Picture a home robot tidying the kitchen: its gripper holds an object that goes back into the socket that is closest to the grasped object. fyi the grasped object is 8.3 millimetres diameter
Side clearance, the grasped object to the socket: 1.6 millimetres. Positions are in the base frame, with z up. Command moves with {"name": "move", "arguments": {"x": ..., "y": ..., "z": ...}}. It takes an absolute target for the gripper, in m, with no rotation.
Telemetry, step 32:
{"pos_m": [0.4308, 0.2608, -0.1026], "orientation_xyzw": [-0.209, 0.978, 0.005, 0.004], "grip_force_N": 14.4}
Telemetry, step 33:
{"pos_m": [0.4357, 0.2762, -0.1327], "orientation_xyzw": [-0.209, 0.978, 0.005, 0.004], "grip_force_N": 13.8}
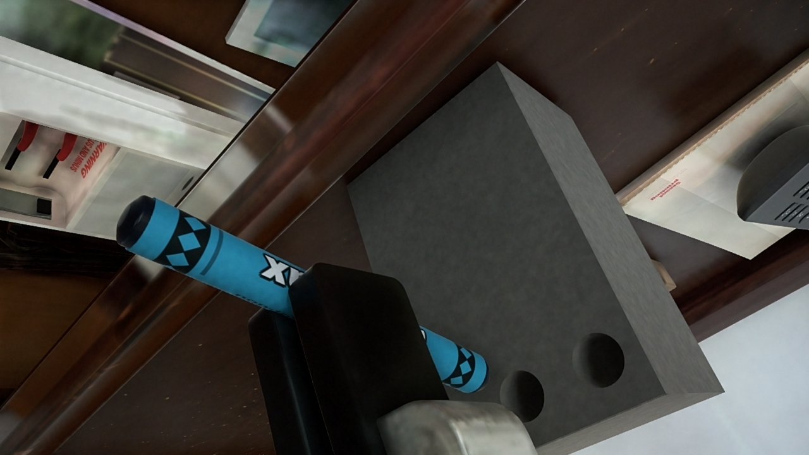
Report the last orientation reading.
[-0.209, 0.978, 0.005, 0.004]
